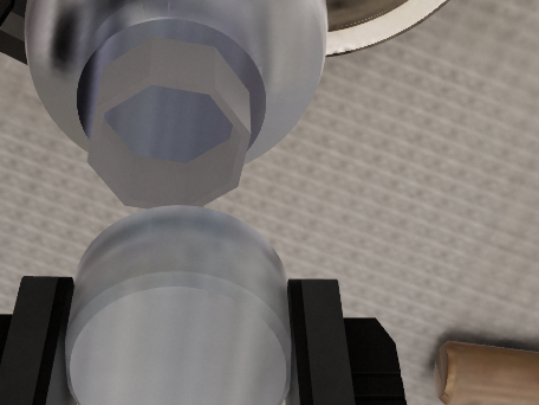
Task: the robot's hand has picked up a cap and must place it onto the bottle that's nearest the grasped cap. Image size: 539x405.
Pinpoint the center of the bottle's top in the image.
[167, 148]
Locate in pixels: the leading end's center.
[181, 294]
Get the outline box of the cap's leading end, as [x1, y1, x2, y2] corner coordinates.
[74, 205, 288, 377]
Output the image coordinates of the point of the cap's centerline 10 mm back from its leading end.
[179, 340]
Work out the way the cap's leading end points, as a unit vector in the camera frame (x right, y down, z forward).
[0.03, -0.47, 0.88]
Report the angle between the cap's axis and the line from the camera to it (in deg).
39
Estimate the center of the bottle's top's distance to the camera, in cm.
19.4 cm
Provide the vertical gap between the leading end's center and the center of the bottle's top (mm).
20.8
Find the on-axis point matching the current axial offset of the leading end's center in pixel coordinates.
[161, 228]
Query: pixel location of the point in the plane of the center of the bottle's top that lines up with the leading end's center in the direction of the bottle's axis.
[185, 210]
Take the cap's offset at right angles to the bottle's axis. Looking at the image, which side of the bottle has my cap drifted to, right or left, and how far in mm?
Right, 3.5 mm
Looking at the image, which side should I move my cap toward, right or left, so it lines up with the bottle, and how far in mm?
Left, 3.5 mm
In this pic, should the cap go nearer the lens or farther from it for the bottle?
Nearer
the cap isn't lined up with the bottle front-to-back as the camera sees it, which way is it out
back, away from the camera
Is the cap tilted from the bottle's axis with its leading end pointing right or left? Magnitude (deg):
0 degrees
